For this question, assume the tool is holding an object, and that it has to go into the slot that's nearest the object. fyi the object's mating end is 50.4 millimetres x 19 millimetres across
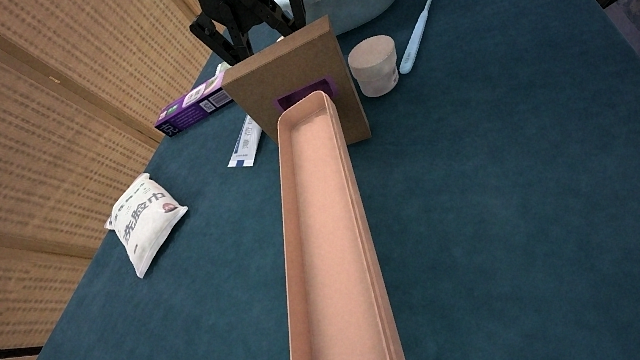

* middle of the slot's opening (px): [305, 97]
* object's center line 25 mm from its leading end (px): [308, 127]
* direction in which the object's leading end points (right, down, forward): [-0.14, -0.83, 0.54]
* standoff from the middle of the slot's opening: 18.8 mm
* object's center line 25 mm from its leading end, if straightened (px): [305, 128]
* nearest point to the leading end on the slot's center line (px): [305, 111]
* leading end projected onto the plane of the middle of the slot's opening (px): [304, 93]
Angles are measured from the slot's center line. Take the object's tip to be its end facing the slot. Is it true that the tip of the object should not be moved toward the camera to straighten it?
No
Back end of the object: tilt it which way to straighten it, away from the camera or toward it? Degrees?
Away from the camera, 2°
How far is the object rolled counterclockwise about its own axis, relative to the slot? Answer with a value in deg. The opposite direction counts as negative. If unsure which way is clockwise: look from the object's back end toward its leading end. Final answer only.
8
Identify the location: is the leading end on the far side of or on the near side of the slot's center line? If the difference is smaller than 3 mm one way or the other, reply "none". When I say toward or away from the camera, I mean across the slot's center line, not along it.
near side
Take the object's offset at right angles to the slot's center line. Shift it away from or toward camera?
Away
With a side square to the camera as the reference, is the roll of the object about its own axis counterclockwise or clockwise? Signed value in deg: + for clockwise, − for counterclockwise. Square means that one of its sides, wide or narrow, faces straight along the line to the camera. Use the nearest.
-29
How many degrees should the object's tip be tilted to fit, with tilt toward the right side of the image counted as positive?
5°
